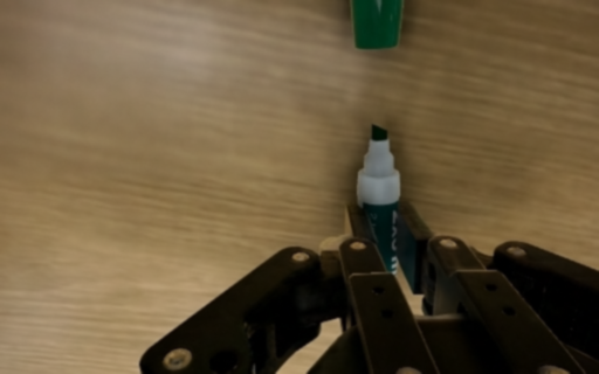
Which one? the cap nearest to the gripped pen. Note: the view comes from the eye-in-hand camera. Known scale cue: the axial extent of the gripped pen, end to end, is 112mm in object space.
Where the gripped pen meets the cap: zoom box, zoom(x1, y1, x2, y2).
zoom(270, 30, 460, 220)
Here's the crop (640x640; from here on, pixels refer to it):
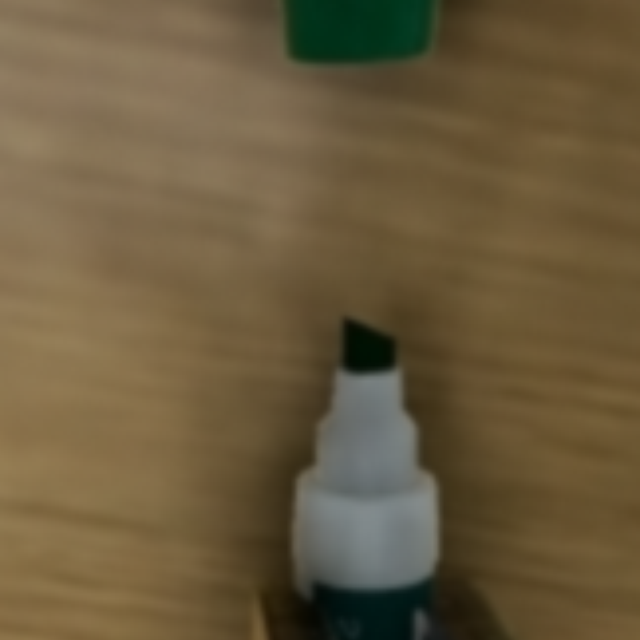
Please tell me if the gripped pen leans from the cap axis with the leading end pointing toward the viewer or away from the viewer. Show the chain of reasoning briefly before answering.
Leading end at (361, 317)
30 mm back along its center line: (356, 564)
If it were straight, that would be at (357, 555)
The difference has a component of 10.5 px toward the viewer
At about 3.62 px/mm, that's 10.5 / 3.62 = 2.9 mm
Its rear end leans asin(2.9 / 30) = 6° that way, so its leading end points away from the viewer
Answer: away
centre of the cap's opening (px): (358, 55)
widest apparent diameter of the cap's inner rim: 130 px
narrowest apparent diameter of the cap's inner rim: 13 px
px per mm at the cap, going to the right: 9.6
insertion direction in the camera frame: [-0.07, -0.91, -0.42]
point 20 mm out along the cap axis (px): (355, 242)
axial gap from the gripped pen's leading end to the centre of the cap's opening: 27.9 mm
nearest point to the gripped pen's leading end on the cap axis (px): (355, 311)
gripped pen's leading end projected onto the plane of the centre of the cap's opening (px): (364, 57)
